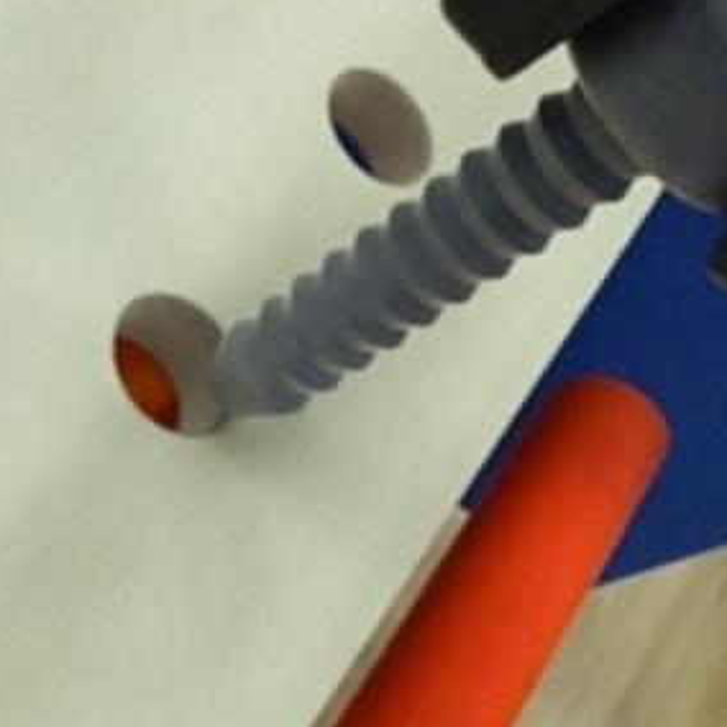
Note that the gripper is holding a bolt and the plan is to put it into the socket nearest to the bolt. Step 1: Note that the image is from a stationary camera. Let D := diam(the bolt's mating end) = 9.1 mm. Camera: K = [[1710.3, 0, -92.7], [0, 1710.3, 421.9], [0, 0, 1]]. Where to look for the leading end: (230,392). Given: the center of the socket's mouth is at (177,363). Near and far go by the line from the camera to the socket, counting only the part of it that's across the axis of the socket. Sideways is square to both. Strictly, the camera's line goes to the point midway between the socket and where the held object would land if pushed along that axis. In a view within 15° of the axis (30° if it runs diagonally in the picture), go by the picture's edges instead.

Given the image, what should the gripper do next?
Swing the bolt's back end 3.7° down in the image and 13.0° towards the camera, pivoting on its leading end. Shift the bolt 4 mm up in the image and 1 mm towards the camera. Then slide it straight in.

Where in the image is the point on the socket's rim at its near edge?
(129,391)

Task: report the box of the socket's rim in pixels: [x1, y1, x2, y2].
[117, 298, 235, 430]

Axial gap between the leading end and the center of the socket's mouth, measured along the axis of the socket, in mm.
3 mm

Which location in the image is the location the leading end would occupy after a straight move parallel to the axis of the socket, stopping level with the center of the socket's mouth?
(212,402)
